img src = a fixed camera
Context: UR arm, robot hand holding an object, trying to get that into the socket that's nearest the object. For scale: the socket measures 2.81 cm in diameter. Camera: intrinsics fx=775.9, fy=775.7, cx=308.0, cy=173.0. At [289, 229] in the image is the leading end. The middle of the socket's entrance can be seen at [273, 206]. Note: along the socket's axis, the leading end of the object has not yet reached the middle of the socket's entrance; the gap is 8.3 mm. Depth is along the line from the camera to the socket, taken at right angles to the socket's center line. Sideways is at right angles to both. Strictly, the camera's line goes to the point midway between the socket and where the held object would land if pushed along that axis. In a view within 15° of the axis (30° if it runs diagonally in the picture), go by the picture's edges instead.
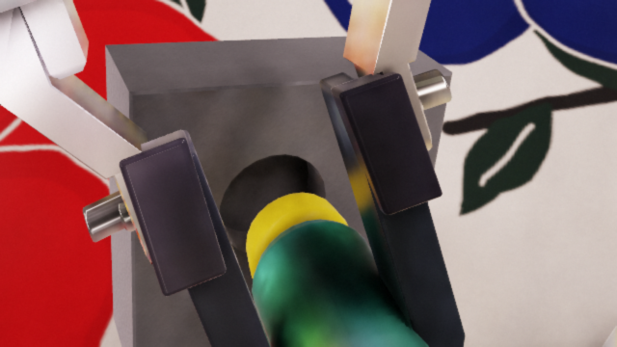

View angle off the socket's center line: 37 degrees
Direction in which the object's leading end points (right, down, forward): [-0.36, -0.53, 0.77]
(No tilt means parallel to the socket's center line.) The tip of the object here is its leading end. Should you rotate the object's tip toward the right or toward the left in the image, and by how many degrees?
Toward the left, 3°
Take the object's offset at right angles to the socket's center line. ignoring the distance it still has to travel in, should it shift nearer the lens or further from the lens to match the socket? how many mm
nearer the lens, 2 mm
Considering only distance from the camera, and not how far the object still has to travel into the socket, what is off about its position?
It is too far from the camera
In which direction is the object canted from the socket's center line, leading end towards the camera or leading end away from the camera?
Towards
